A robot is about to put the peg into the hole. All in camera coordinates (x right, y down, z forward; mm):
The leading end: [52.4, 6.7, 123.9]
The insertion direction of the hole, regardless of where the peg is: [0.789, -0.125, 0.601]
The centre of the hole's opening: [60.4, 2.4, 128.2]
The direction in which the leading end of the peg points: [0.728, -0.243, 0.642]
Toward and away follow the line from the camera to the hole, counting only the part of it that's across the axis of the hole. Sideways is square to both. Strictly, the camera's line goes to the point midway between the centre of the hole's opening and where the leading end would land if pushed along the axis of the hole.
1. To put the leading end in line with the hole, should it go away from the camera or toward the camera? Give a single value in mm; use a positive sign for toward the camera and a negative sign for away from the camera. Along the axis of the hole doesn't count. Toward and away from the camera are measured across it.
+2.3
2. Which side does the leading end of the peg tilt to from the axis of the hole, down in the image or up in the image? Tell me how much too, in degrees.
Up, 8°
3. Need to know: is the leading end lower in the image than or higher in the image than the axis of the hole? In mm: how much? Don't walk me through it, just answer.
Lower, 2.6 mm
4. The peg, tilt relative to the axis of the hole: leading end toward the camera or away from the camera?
Away
